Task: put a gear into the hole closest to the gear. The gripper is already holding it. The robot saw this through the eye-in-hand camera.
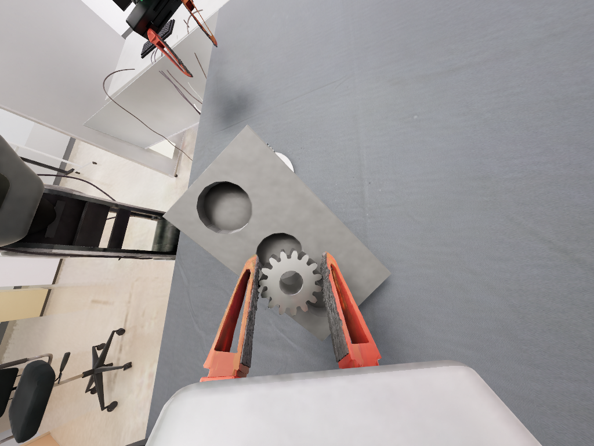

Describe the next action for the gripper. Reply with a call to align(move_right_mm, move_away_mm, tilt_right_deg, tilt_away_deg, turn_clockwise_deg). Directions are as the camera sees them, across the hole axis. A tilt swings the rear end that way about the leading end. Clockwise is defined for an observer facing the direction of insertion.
align(-6.0, -4.1, 1, 15, 0)
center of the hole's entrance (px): [280, 256]
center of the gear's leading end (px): [289, 274]
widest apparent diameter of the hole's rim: 49 px
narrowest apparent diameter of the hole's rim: 46 px
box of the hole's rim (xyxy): [255, 232, 304, 278]
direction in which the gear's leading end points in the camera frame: [-0.08, 0.08, 0.99]
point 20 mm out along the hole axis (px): [280, 264]
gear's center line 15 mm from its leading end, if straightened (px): [291, 284]
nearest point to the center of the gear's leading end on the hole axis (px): [281, 271]
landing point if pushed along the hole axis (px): [286, 259]
